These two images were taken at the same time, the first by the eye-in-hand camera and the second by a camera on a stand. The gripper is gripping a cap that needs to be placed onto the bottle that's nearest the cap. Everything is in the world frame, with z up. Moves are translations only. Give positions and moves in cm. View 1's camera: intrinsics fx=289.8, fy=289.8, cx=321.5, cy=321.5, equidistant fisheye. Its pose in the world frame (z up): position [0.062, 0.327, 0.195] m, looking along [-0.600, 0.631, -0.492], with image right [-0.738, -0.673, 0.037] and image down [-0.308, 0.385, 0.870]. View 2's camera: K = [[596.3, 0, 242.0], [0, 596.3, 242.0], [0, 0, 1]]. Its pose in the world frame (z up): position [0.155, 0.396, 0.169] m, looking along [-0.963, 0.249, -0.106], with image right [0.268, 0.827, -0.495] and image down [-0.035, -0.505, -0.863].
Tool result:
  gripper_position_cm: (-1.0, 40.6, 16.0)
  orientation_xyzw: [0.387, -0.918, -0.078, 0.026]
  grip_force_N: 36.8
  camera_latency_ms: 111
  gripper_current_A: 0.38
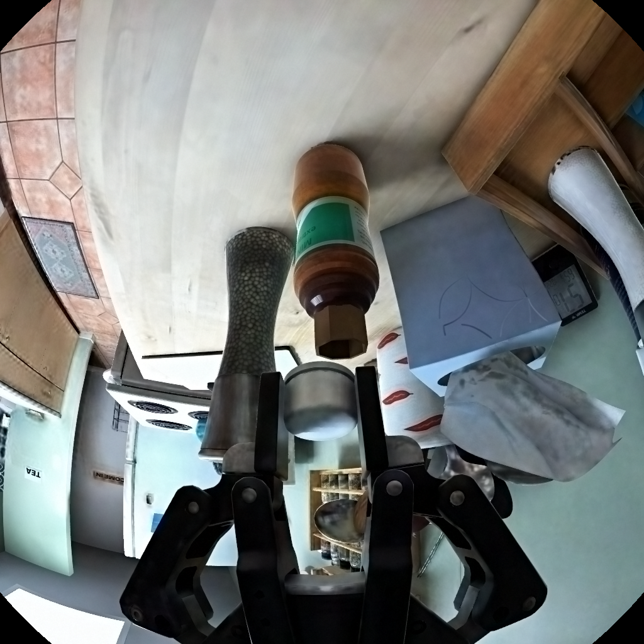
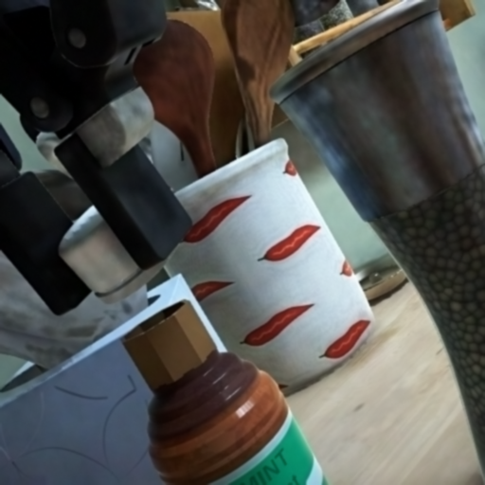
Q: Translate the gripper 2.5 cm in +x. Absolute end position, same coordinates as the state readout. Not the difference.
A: (1.5, 40.6, 16.0)

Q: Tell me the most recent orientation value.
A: [0.387, -0.918, -0.078, 0.026]

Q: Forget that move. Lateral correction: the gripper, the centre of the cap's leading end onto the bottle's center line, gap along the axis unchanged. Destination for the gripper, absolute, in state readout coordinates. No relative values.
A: (-2.0, 40.2, 16.0)
